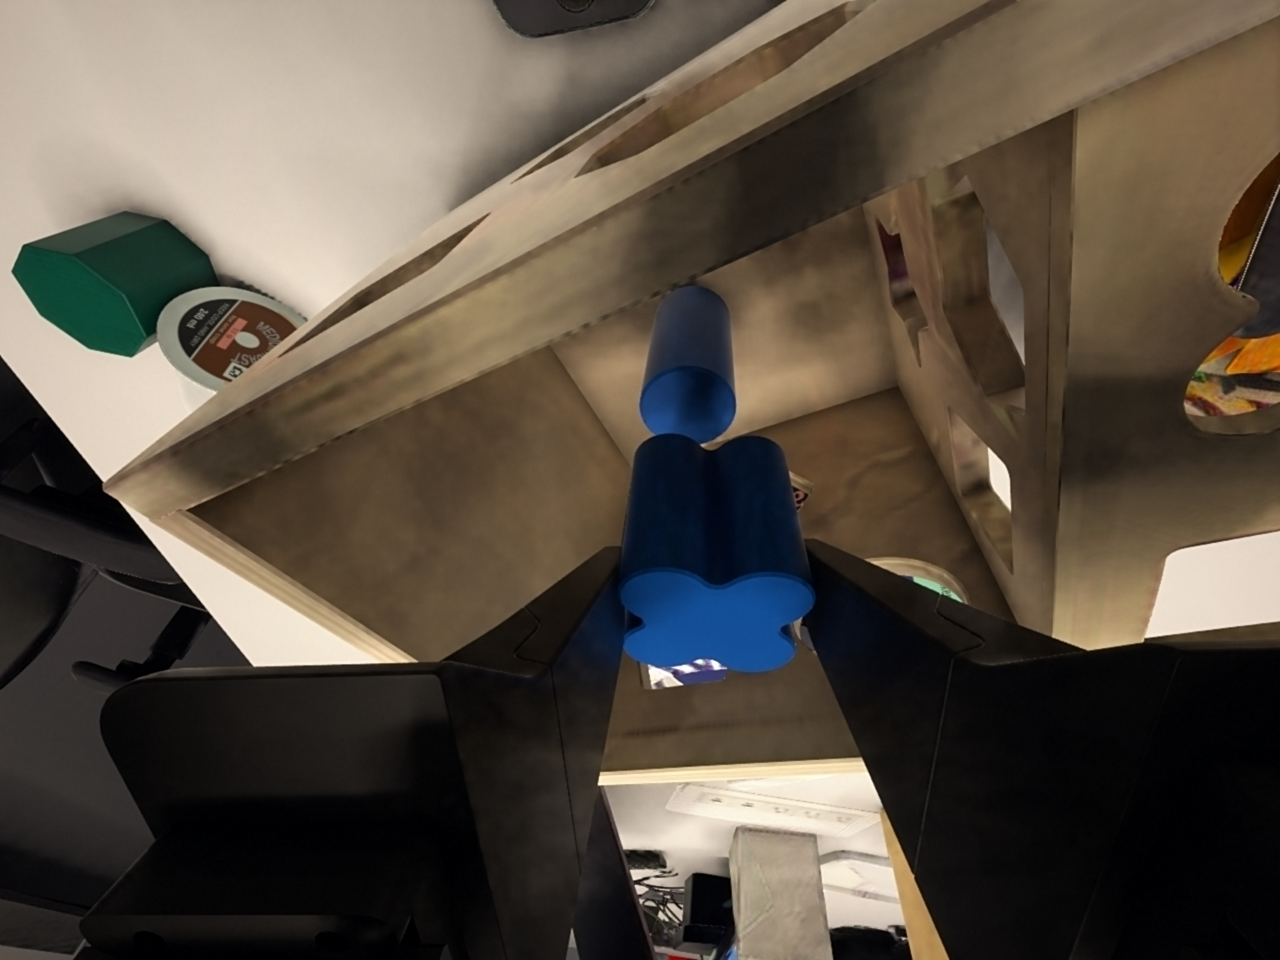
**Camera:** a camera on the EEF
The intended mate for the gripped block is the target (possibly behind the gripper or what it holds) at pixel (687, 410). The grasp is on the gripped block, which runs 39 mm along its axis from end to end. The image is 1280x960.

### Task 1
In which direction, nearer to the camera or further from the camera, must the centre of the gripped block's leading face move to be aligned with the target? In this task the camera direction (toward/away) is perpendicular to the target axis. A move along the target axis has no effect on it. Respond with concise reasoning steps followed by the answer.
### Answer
Leading end at (706, 489), target at (687, 410)
Gap along the axis ≈ 31.1 mm
Pushed straight on, it lands at (706, 417)
Its miss has a component of 6.9 px further from the camera
Scale that way ≈ 2.74 px/mm
Offset = 6.9 / 2.74 = 2.5 mm
=> Nearer

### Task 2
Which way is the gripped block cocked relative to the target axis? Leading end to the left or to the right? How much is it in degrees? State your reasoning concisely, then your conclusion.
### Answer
Leading end at (706, 489)
30 mm back along its center line: (709, 587)
If it were straight, that would be at (705, 587)
The difference has a component of 4.1 px to the right
At about 4.75 px/mm, that's 4.1 / 4.75 = 0.9 mm
Its back end leans asin(0.9 / 30) = 2° that way, so its leading end points to the left
=> Left, 2°

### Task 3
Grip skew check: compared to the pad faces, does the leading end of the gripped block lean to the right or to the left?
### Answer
Right

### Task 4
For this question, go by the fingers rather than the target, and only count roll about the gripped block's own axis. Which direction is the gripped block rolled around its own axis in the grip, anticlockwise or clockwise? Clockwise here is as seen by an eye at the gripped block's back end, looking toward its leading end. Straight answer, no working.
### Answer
Clockwise

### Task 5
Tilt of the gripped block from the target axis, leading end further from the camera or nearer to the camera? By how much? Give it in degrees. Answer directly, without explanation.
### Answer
0°

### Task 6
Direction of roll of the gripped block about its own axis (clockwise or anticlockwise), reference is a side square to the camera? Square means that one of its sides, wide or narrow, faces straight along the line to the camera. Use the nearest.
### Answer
Clockwise

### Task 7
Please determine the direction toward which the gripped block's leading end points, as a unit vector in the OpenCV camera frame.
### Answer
[0.07, -0.68, 0.73]

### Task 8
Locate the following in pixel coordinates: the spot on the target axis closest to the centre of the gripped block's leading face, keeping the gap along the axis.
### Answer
(683, 481)
